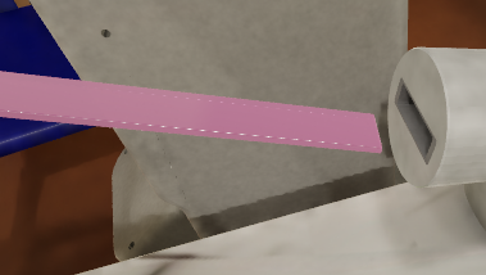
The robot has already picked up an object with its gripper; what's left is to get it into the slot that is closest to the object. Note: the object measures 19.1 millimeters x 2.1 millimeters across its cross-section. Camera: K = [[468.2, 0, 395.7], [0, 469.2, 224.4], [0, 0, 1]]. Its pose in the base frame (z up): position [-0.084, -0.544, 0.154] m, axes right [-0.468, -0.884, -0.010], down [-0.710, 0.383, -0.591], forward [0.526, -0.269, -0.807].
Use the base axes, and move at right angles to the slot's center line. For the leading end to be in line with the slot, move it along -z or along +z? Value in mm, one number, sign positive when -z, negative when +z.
-6.9
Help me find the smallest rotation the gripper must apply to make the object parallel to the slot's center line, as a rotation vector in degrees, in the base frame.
[0, -3, 13]
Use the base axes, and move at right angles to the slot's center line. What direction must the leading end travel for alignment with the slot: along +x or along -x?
-x
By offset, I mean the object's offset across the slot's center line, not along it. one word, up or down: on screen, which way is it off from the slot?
down
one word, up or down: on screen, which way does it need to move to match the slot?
up
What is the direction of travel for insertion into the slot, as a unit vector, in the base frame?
[-0.14, -0.96, -0.25]
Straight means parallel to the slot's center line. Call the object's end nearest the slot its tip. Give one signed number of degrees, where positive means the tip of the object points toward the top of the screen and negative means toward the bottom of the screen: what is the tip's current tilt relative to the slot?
-8
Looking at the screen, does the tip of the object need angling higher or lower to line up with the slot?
Higher
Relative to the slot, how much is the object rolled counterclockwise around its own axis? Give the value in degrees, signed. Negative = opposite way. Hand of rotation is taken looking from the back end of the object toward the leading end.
8
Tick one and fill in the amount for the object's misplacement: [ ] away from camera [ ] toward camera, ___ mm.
Away from camera, 7.0 mm
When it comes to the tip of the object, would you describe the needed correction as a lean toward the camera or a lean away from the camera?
Away
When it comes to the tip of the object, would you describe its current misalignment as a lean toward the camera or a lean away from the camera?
Toward
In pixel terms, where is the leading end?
[378, 133]
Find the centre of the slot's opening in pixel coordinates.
[413, 119]
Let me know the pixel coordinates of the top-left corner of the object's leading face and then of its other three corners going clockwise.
[375, 113], [382, 147], [381, 153], [374, 119]
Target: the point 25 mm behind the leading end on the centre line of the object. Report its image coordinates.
[295, 124]
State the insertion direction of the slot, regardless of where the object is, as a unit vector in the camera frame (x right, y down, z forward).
[0.91, -0.12, 0.39]
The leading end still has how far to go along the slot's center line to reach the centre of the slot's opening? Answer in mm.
8.9 mm
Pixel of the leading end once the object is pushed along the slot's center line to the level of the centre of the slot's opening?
[404, 131]
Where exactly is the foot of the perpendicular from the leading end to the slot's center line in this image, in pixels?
[386, 120]
